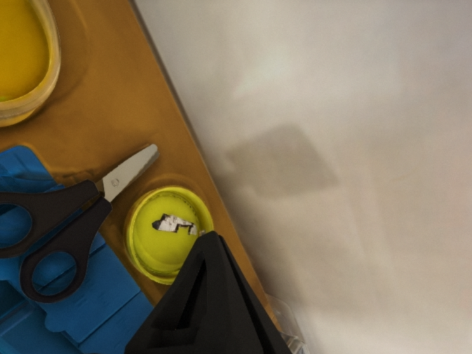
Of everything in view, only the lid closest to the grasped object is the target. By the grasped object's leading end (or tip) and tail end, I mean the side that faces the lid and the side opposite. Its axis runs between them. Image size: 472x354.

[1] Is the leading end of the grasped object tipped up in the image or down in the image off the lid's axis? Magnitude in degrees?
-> Unclear from this view: somewhere between 6° up and 39° down. A closer look or another angle would help.
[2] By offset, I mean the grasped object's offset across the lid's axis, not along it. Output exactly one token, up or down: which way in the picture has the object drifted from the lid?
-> up
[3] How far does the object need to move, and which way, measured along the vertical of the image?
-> 1.4 mm toward the bottom
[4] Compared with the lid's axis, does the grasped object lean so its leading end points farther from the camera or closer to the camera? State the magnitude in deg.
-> Unclear from this view: probably between 37° closer and 8° farther. A closer look or another angle would help.
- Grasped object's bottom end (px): (201,236)
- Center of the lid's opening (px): (177,235)
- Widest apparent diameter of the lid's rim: 94 px
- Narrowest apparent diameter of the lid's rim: 80 px
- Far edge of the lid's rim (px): (212,239)
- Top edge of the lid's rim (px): (182,188)
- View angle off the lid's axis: 32°
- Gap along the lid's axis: 30.1 mm
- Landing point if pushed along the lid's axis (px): (176,233)
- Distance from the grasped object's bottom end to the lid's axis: 1.4 mm
